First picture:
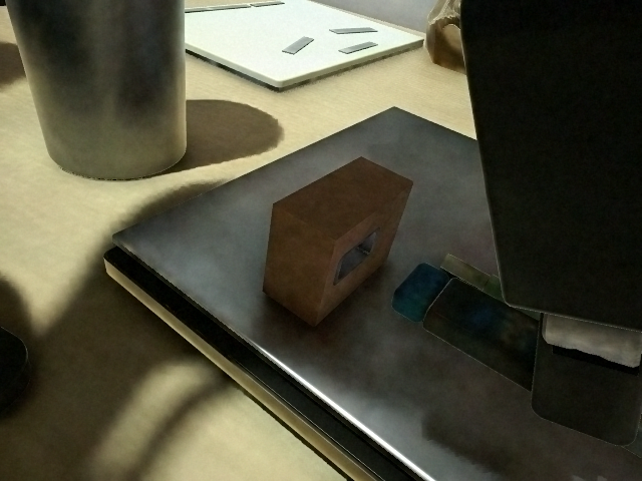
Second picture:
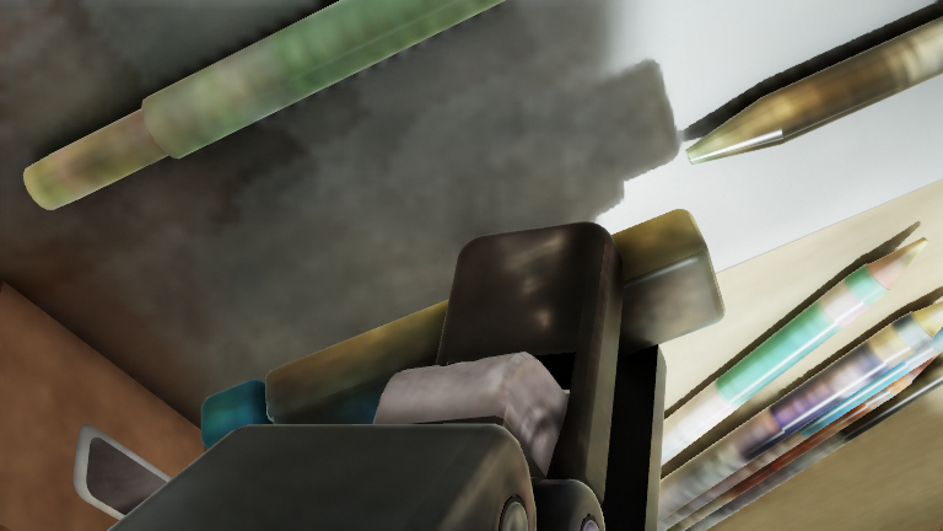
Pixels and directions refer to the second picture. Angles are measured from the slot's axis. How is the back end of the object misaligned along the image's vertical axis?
Tilted down
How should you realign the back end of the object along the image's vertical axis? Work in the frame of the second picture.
Tilt it up
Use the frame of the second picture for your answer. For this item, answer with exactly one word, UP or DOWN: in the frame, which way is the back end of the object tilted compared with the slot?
DOWN
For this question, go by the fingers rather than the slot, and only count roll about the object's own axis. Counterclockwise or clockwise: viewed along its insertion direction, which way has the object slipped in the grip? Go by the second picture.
It has slipped counterclockwise in the grip.
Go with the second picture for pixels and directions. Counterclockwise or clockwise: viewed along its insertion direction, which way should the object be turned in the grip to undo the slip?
It should be turned clockwise in the grip.
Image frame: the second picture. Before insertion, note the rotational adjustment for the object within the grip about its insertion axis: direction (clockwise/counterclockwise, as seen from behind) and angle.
Clockwise, 9°
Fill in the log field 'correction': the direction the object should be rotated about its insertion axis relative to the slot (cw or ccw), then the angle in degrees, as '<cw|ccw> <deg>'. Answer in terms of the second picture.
cw 4
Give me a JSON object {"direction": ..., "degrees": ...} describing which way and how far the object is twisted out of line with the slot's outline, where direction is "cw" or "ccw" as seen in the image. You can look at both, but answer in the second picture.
{"direction": "ccw", "degrees": 4}
